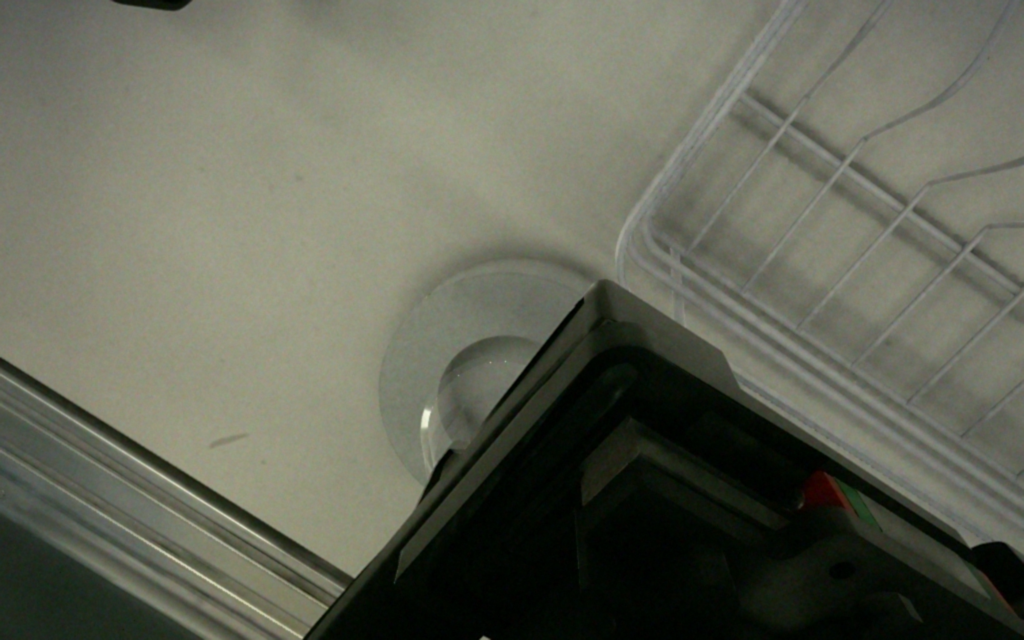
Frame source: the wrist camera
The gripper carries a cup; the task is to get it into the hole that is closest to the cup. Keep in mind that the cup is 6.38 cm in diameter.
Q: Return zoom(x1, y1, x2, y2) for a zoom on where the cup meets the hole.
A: zoom(370, 210, 650, 490)
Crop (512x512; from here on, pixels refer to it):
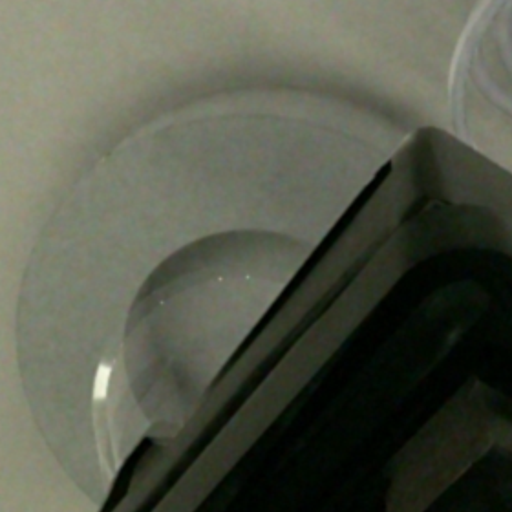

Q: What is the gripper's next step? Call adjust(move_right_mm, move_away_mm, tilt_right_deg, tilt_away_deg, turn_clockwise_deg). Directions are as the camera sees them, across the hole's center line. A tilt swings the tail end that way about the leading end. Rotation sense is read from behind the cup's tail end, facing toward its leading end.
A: adjust(0.4, -0.1, -12, 5, 0)

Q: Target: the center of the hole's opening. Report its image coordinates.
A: [254, 357]

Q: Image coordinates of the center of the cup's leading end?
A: [238, 402]

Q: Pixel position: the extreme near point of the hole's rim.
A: [290, 235]

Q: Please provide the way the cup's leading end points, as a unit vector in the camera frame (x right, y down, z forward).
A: [-0.12, -0.25, 0.96]

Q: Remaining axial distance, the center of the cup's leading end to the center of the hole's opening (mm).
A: 24.5 mm

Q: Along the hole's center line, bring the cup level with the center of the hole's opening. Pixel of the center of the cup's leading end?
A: [252, 357]
